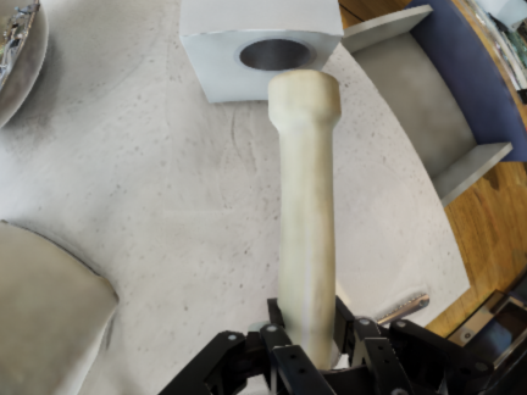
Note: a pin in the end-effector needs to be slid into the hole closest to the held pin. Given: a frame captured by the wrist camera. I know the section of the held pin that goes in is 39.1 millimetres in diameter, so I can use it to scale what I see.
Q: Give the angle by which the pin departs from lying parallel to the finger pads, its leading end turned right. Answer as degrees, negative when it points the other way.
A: 0
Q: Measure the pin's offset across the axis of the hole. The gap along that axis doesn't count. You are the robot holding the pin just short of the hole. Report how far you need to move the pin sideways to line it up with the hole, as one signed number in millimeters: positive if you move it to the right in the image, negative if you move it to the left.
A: -14.5 mm
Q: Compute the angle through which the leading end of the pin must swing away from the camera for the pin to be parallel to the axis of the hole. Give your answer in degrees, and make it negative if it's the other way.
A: 0
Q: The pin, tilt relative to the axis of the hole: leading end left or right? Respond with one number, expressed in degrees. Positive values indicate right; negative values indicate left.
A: 1
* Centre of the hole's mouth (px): x=275, y=56
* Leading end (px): x=303, y=82
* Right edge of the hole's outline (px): x=311, y=55
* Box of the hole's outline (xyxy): [239, 39, 311, 70]
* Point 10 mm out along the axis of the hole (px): x=276, y=70
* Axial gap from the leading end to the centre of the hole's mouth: 17.6 mm
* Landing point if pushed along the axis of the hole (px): x=301, y=56
